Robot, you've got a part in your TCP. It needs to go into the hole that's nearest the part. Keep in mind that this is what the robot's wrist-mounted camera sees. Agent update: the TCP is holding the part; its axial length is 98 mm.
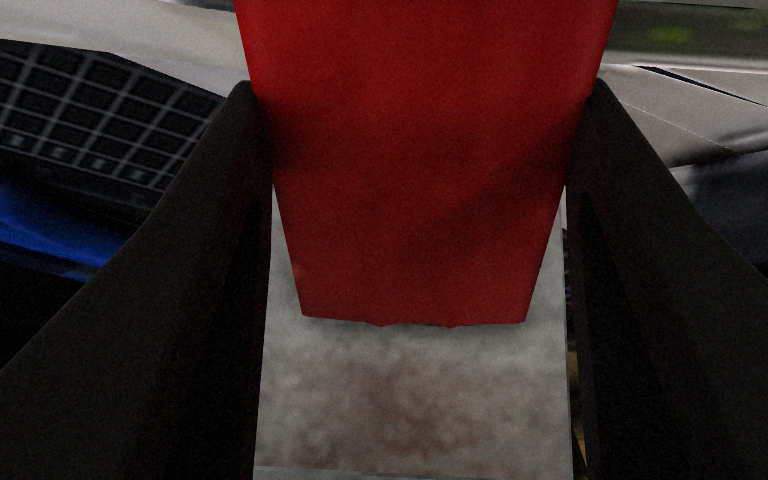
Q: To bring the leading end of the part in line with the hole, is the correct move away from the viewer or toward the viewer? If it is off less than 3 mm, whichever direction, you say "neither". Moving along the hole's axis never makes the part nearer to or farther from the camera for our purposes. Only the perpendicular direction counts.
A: Away
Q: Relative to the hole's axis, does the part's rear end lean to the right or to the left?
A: Left
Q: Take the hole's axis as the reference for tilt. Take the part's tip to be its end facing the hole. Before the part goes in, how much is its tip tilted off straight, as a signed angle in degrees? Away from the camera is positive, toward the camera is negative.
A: -4°
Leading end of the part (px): (412, 317)
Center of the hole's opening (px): (411, 311)
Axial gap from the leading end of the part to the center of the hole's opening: 0.8 cm
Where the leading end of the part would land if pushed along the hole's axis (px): (409, 330)
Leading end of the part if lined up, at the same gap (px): (415, 297)
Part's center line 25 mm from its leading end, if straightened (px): (426, 268)
